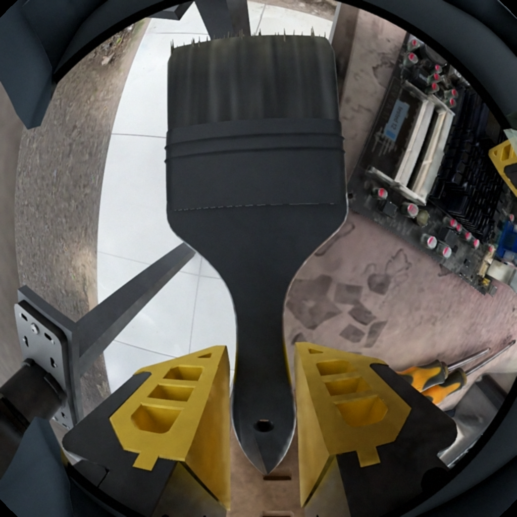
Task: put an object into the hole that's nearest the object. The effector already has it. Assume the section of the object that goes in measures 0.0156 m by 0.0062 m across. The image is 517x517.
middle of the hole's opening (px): [277, 474]
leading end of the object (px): [266, 472]
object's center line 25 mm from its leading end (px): [265, 451]
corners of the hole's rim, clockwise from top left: [262, 467], [292, 467], [293, 480], [261, 480]
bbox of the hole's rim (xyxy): [261, 467, 293, 480]
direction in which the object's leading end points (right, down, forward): [0.04, 0.99, 0.17]
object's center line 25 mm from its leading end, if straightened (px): [265, 455]
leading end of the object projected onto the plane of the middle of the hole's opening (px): [266, 475]
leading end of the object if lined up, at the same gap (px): [277, 471]

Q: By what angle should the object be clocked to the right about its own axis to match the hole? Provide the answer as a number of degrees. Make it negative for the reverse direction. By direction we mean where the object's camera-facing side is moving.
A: -1

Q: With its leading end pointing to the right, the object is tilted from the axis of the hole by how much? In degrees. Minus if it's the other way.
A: 0

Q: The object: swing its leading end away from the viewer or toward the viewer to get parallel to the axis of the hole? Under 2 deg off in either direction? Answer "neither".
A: away

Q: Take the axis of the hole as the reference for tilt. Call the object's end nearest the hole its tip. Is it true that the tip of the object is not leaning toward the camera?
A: No
